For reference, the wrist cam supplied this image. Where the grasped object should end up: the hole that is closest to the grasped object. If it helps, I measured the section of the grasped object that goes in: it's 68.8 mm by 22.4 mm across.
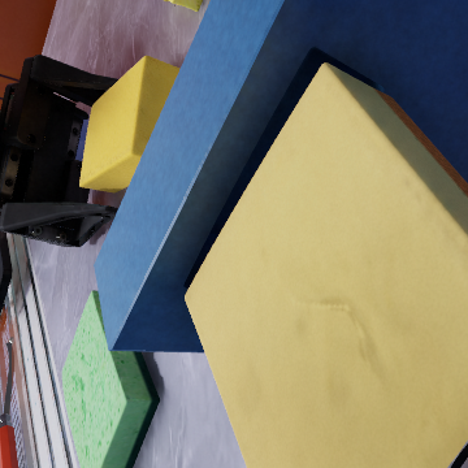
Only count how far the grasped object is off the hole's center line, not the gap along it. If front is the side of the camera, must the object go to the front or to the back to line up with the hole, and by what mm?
To the back, 2.1 mm.
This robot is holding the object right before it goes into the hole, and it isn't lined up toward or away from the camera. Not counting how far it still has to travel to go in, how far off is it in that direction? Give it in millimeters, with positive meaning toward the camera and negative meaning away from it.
+2.1 mm
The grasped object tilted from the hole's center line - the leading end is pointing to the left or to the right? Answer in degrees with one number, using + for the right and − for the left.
0
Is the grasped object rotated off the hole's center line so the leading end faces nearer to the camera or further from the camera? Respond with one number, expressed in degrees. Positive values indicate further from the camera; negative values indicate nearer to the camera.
-5
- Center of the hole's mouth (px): (281,189)
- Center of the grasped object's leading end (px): (283,197)
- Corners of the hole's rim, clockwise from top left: (308,45), (388,84), (260,295), (180,287)
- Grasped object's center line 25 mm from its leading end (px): (326,273)
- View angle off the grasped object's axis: 46°
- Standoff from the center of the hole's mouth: 5.6 mm
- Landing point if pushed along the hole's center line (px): (275,184)
